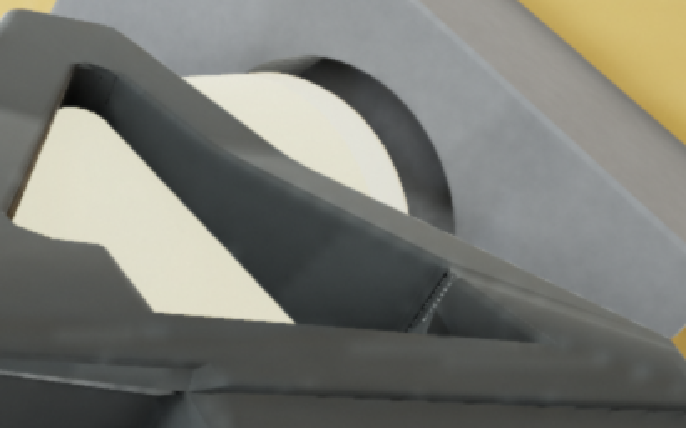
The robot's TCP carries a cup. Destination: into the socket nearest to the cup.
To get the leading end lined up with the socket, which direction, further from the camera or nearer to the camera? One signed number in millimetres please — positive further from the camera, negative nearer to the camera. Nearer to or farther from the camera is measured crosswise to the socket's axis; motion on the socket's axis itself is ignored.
-2.8

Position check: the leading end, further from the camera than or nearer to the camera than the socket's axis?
further

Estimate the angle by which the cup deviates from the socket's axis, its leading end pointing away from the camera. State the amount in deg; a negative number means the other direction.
-3

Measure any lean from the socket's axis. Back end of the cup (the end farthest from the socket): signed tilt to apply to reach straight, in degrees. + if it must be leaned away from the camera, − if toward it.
-3°

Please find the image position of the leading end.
[287, 222]

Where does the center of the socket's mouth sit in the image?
[308, 215]

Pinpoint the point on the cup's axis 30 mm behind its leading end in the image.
[149, 264]

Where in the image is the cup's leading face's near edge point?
[406, 185]

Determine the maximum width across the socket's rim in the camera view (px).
323 px

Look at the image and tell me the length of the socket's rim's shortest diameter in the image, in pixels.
258 px

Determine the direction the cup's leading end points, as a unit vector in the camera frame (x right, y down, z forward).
[0.67, -0.13, 0.73]

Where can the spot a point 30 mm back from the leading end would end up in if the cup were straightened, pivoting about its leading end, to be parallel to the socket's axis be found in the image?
[156, 263]

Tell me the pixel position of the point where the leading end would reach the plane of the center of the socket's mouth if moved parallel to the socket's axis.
[295, 220]

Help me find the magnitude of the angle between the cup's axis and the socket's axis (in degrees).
3 degrees
